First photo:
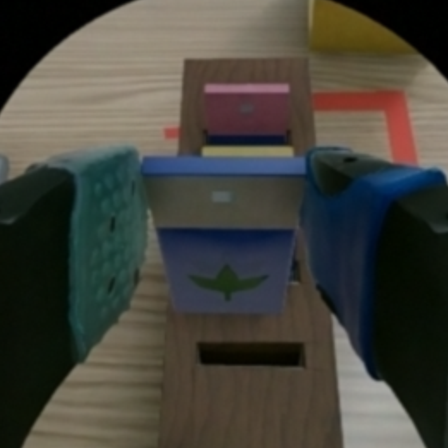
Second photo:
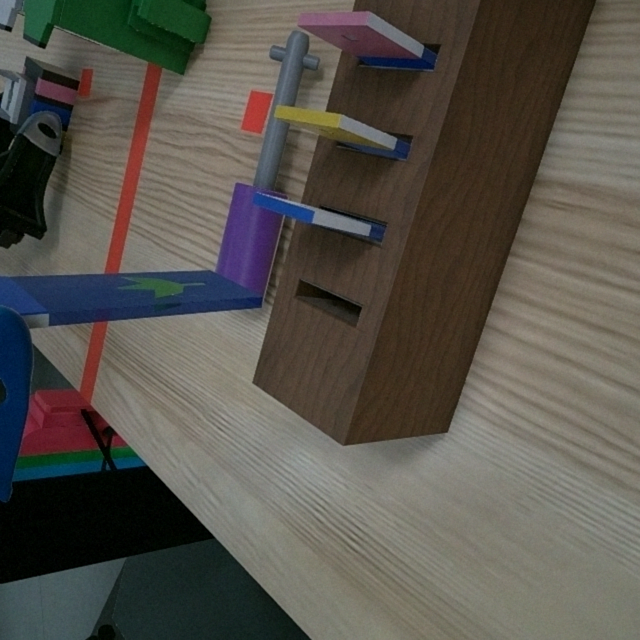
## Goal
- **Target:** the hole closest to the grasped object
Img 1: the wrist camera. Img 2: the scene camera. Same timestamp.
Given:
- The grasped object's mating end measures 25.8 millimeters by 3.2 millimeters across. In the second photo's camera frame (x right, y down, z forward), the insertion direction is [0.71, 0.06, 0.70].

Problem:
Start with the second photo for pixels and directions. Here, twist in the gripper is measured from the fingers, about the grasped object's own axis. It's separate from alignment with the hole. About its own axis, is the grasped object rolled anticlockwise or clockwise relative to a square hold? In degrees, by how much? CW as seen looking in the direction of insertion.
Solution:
Clockwise, 1°
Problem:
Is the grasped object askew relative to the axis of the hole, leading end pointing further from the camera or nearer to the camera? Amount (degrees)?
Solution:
Nearer, 1°
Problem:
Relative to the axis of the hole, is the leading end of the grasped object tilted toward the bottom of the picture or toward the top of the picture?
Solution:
Up
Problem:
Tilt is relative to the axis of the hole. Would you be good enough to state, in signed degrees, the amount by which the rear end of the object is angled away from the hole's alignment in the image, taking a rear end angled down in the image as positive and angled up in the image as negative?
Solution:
+8°
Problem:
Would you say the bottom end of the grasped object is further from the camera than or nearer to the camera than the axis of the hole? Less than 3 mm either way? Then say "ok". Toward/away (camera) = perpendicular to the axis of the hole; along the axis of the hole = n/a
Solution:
Further
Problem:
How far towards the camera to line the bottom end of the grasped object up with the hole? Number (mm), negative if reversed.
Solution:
5
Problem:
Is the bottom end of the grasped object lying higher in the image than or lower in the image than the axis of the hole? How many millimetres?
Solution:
Higher, 1 mm
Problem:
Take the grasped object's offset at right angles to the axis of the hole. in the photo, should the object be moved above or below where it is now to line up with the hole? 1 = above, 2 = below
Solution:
2
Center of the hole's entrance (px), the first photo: (249, 354)
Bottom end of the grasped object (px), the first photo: (228, 306)
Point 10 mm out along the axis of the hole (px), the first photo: (249, 339)
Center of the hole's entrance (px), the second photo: (325, 300)
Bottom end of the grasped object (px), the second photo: (234, 288)
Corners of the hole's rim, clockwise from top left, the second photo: (298, 277), (361, 305), (355, 326), (292, 296)
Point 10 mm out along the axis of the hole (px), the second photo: (301, 298)
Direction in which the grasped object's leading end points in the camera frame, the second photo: [0.73, -0.08, 0.68]
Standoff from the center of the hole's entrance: 30 mm
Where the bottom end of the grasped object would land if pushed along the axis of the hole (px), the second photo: (314, 297)
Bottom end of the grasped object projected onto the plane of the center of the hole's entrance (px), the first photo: (230, 356)
